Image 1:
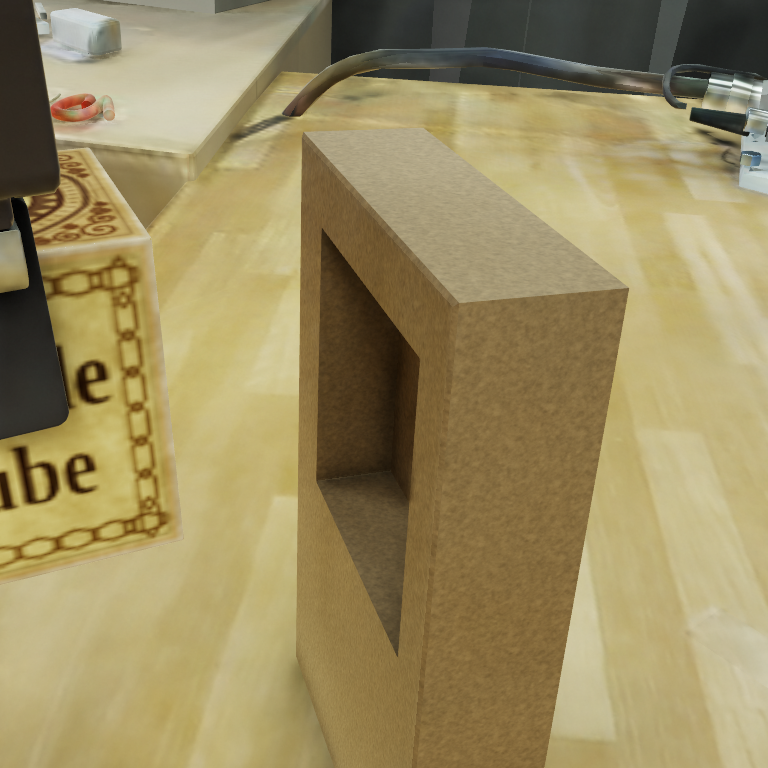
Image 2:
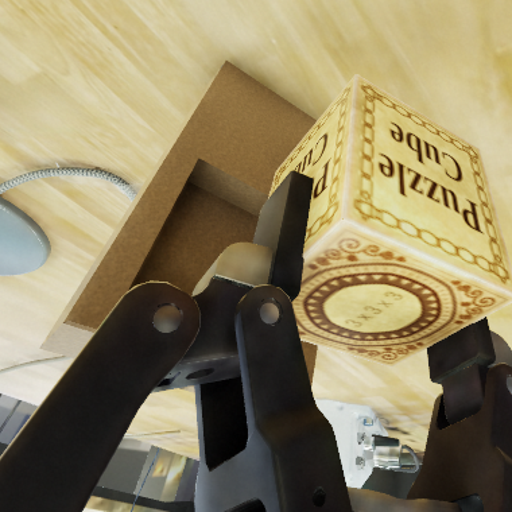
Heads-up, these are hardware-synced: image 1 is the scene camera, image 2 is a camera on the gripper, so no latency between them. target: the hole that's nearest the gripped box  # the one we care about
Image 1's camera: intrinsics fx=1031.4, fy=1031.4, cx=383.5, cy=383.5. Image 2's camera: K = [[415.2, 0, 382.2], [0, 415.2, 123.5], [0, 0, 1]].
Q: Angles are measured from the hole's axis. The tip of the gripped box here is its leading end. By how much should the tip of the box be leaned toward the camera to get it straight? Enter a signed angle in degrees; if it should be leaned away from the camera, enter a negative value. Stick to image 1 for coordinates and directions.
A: 4°
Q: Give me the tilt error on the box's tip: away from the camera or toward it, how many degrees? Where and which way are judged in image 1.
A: Away from the camera, 4°
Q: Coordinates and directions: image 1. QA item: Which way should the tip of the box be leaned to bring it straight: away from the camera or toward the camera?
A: The tip should be leaned 4° toward the camera.
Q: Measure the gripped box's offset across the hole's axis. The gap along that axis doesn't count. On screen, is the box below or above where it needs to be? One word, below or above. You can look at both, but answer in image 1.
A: above
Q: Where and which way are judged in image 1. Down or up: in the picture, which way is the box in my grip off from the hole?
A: up
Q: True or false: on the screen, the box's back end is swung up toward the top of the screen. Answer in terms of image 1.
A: False
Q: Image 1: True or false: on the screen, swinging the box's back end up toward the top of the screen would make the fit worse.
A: False
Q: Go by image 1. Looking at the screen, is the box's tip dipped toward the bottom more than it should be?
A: No
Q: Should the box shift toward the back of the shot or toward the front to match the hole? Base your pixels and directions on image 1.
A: Toward the front
